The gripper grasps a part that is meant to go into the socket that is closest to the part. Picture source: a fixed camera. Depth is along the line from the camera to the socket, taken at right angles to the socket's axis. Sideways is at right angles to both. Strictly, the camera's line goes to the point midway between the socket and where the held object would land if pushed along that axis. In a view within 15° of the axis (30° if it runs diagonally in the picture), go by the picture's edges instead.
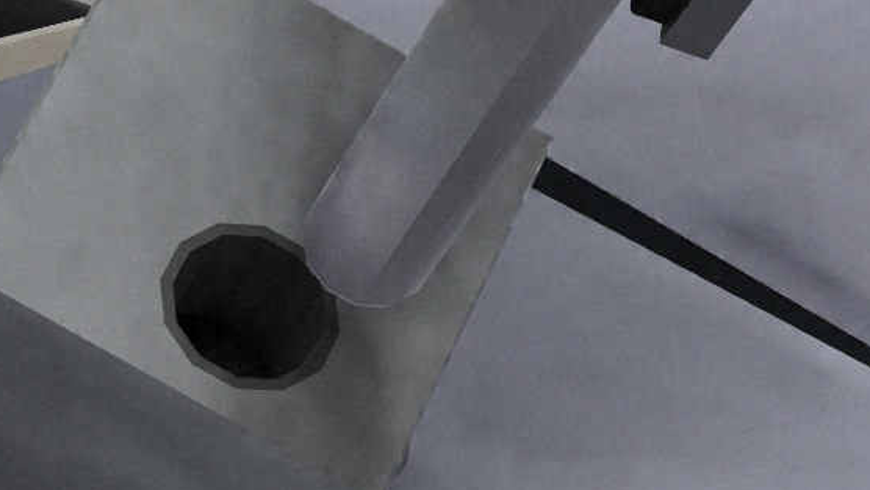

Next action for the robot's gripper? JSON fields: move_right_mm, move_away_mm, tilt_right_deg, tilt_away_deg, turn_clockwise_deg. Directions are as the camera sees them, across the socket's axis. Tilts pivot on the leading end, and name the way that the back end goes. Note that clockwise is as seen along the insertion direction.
{"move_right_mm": -5.5, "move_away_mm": -3.9, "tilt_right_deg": 1, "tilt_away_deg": -5, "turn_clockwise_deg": 0}
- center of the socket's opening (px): (250, 306)
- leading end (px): (360, 256)
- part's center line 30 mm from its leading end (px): (486, 66)
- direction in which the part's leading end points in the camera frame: [-0.32, 0.51, 0.80]
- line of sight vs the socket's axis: 32 degrees
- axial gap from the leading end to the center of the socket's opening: 11 mm
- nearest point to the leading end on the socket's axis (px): (287, 251)
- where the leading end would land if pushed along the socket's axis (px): (321, 310)
